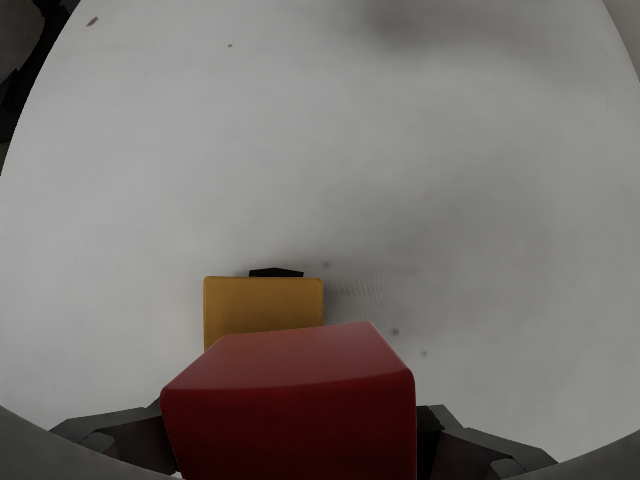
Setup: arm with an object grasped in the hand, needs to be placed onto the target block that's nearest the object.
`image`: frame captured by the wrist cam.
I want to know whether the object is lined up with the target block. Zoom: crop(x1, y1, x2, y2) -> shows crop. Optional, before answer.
crop(40, 140, 380, 480)
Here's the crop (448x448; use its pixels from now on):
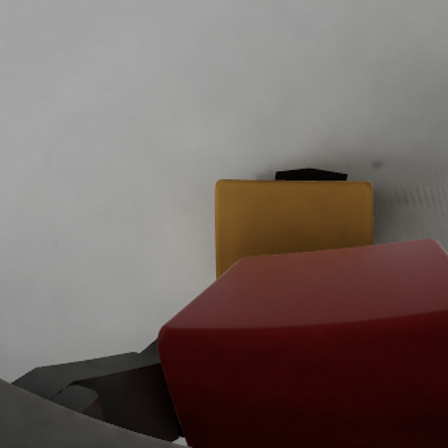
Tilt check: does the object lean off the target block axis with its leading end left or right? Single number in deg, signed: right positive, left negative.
10
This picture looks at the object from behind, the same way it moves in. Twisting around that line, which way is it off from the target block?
Counterclockwise.
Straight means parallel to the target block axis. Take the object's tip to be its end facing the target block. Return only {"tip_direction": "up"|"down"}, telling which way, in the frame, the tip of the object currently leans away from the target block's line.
{"tip_direction": "up"}
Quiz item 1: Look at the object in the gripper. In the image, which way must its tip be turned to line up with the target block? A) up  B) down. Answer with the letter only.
B
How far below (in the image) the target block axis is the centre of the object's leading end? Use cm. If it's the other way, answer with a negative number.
1.6
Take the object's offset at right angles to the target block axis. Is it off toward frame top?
No
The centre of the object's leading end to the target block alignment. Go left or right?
left
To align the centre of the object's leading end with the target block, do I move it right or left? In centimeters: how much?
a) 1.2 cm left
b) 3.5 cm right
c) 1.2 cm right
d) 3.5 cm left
a
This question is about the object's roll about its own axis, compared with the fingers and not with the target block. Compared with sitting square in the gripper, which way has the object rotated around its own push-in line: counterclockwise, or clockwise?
It has rotated counterclockwise, by 10 degrees.
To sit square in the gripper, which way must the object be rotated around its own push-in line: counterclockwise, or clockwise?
It must be rotated clockwise, by 10 degrees.
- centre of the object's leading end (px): [349, 339]
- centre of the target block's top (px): [294, 260]
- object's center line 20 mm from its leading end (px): [346, 380]
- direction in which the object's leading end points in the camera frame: [-0.01, 0.04, 1.00]
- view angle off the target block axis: 10°
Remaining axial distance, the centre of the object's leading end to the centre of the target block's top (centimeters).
Hard to tell from nearly end-on: probably 2.2 to 3.6 cm. A side view would settle it.
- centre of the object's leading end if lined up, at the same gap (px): [295, 278]
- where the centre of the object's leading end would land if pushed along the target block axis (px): [337, 311]
